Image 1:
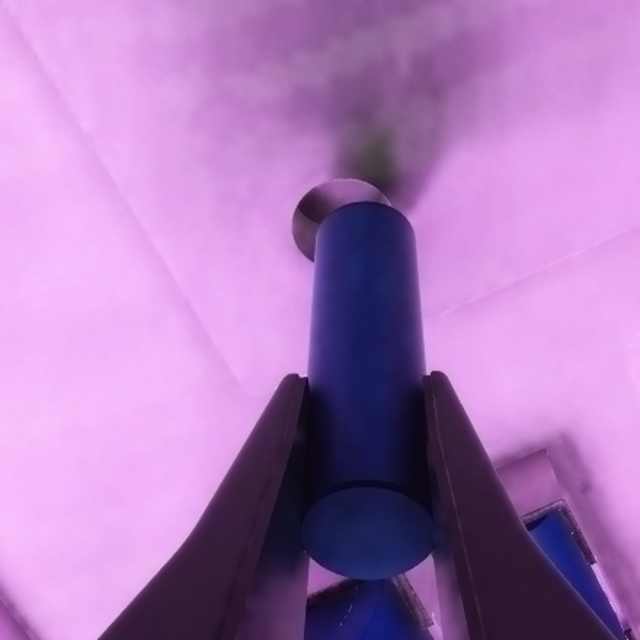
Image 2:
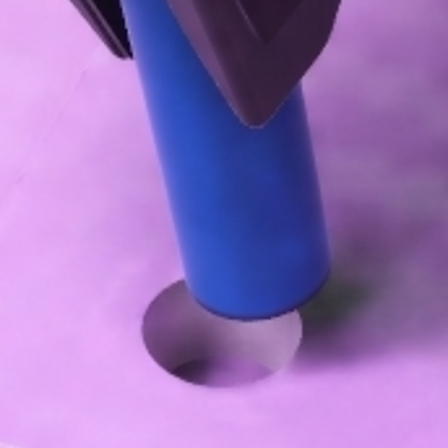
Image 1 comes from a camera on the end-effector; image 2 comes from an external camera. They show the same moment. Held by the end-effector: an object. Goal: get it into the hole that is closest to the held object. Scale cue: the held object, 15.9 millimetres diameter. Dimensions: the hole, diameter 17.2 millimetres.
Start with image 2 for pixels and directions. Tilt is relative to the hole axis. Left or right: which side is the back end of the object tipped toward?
Left
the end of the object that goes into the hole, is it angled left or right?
right
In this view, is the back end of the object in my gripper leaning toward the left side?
Yes
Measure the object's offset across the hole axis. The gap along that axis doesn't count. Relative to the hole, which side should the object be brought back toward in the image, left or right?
Left
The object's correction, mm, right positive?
-4.0 mm
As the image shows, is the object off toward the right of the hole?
Yes
